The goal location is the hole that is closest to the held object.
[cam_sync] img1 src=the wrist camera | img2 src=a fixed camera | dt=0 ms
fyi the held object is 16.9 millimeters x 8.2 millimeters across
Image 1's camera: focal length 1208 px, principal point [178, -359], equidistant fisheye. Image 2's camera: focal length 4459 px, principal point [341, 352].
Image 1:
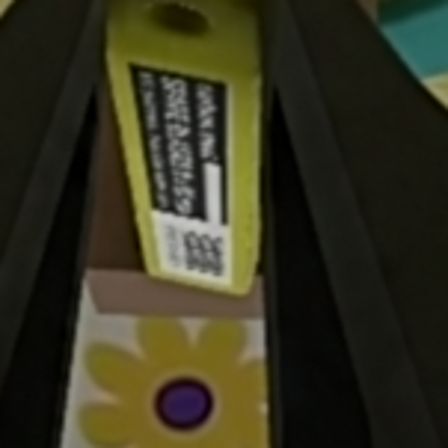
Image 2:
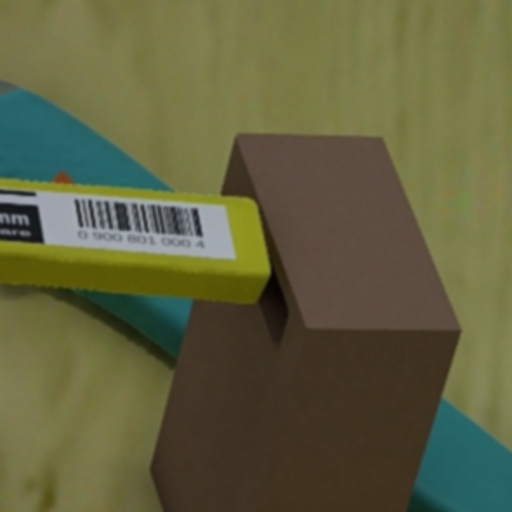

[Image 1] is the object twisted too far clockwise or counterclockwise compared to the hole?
clockwise
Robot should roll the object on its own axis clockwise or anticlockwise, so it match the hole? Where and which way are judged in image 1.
anticlockwise
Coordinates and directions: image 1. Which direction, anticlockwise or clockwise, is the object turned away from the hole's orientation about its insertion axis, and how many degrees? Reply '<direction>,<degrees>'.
clockwise,11
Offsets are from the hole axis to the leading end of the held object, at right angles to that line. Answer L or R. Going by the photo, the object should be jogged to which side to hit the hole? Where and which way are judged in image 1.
L
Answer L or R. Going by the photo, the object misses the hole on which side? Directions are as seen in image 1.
R
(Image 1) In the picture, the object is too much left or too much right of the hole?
Too much right
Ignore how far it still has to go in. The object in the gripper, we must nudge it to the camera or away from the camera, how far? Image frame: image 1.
Away from the camera, 7.8 mm.
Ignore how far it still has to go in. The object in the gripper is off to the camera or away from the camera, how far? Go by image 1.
To the camera, 7.8 mm.
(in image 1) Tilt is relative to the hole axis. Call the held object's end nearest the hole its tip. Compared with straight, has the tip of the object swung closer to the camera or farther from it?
farther
